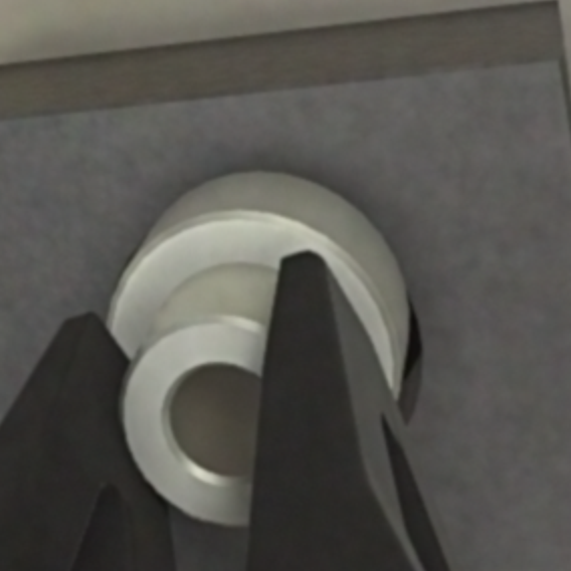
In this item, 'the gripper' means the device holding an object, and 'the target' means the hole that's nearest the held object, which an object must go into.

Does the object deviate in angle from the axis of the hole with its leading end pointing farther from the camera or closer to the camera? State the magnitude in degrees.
0°

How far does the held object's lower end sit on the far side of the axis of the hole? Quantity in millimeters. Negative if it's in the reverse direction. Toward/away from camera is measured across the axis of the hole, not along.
-5.3

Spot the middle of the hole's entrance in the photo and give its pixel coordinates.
[262, 347]

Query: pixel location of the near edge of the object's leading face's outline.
[314, 182]

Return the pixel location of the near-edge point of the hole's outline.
[314, 204]

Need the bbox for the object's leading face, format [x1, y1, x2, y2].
[134, 173, 408, 441]

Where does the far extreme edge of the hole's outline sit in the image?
[210, 485]

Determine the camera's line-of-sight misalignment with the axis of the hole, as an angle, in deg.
26°

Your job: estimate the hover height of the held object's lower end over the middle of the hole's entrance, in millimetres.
2.0 mm

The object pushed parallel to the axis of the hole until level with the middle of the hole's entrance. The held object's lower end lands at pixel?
[271, 300]

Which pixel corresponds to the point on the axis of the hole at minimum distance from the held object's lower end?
[259, 355]
